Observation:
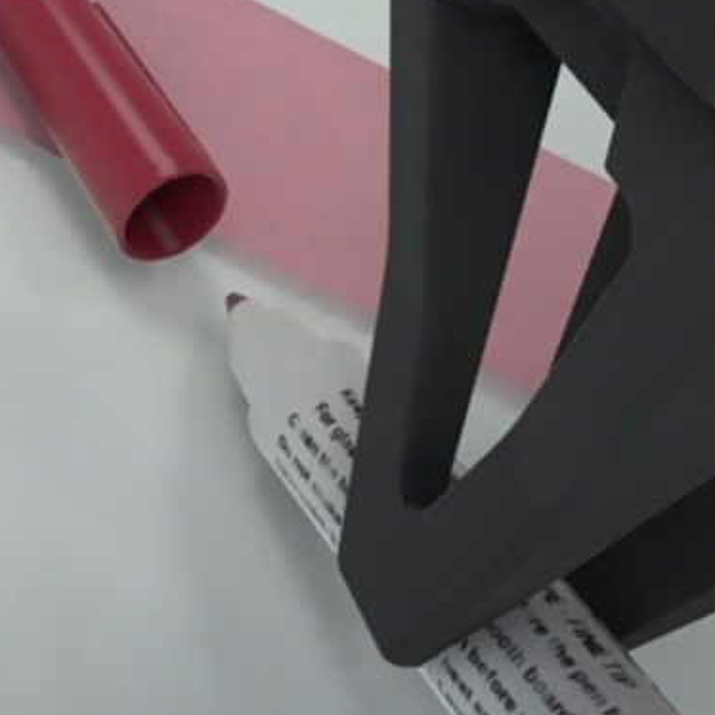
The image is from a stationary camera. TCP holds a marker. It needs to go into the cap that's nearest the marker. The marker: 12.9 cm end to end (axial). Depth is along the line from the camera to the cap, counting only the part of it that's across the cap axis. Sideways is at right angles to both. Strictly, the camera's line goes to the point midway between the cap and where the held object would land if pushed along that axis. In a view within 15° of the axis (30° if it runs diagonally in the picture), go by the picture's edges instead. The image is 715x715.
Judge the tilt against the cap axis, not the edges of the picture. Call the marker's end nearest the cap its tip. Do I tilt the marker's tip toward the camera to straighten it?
Yes.
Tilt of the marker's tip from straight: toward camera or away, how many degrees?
Away, 19°
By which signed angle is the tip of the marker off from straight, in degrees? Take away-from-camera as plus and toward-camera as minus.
+19°
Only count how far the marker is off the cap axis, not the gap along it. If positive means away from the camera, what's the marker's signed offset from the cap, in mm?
+9.8 mm
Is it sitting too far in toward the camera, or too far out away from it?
Too far out away from it
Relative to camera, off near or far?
Far
